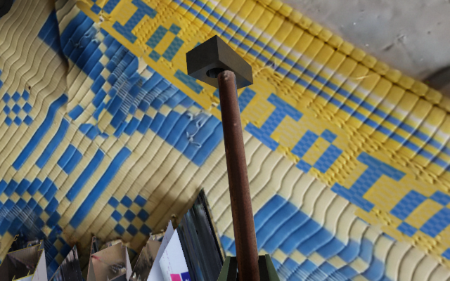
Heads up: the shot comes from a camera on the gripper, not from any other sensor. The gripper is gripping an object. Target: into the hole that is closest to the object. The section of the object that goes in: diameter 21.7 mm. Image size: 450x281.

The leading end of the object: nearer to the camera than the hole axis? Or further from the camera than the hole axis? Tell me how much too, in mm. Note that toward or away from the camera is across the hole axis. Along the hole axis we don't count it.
Can't tell exactly from this view: probably between 6 mm nearer and 5 mm further. I'd look again from closer, or from another side.
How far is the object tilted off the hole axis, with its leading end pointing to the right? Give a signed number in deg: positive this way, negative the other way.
-1
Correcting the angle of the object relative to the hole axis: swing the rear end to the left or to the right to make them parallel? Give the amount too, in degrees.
1 deg left
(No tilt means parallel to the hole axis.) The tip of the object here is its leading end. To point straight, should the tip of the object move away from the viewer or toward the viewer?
toward
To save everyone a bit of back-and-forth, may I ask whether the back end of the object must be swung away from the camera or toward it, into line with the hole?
Away
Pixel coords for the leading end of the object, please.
[226, 75]
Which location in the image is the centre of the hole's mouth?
[216, 73]
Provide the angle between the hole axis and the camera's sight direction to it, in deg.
63
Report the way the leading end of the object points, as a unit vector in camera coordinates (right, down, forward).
[-0.11, -0.98, 0.18]
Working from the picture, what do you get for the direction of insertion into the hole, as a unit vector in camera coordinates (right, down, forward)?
[-0.10, -0.99, 0.07]
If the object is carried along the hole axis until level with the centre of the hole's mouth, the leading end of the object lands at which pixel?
[225, 71]
